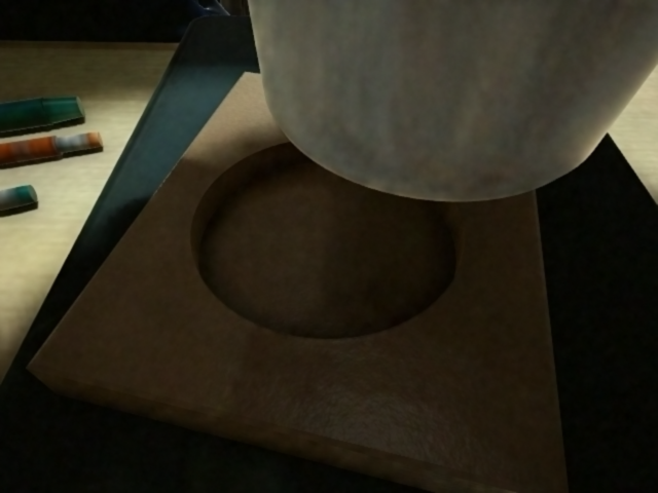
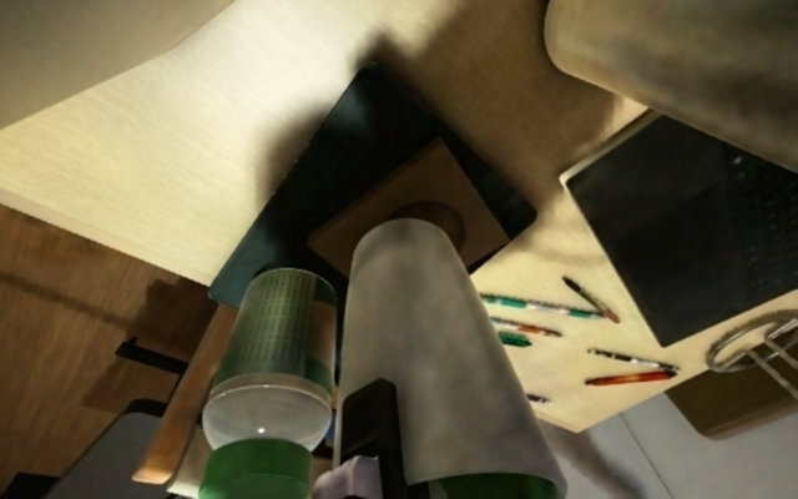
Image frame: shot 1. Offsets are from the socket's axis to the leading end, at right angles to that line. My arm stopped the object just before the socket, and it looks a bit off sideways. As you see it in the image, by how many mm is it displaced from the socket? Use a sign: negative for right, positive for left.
-21.1 mm
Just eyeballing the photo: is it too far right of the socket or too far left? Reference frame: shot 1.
It's too far right.
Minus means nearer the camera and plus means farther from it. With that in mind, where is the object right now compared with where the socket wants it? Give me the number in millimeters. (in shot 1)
+7.6 mm
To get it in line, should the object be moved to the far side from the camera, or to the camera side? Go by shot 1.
To the camera side, 7.6 mm.
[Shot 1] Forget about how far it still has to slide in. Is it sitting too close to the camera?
No
